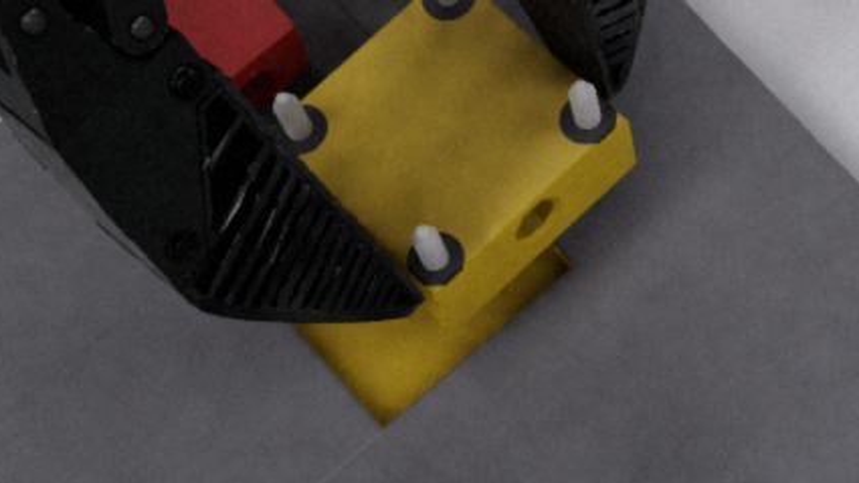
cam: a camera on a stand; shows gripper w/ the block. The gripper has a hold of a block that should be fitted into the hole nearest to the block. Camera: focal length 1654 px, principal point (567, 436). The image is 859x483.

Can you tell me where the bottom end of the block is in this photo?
(462, 173)
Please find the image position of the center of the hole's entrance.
(397, 253)
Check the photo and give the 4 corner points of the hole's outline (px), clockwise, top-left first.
(216, 243), (411, 82), (578, 264), (381, 431)
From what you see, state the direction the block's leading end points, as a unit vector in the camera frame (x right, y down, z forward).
[0.12, 0.30, 0.95]
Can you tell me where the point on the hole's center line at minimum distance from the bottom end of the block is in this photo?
(393, 244)
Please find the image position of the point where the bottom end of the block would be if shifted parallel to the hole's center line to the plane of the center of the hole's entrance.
(464, 183)
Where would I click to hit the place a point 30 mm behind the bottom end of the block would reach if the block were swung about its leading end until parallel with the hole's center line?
(449, 111)
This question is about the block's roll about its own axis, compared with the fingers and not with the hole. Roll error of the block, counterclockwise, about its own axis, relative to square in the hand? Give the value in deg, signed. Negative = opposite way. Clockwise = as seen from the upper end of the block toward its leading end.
-4
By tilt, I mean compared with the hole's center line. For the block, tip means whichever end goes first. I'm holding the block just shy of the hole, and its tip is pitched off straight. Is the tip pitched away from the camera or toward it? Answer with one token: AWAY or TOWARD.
TOWARD
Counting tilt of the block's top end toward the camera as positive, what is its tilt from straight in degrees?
-8°
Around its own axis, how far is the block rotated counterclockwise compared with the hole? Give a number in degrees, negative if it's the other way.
+3
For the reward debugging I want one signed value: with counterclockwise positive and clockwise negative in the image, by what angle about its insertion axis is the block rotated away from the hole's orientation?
3°
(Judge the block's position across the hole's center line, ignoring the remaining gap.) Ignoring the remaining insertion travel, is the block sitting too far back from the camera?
Yes.
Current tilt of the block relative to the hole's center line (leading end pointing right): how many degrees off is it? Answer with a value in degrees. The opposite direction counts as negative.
+4
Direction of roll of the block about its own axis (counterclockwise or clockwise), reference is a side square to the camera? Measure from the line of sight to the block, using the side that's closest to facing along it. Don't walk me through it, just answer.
Counterclockwise
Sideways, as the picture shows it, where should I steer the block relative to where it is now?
Further left
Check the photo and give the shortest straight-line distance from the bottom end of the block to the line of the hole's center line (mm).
18.5 mm
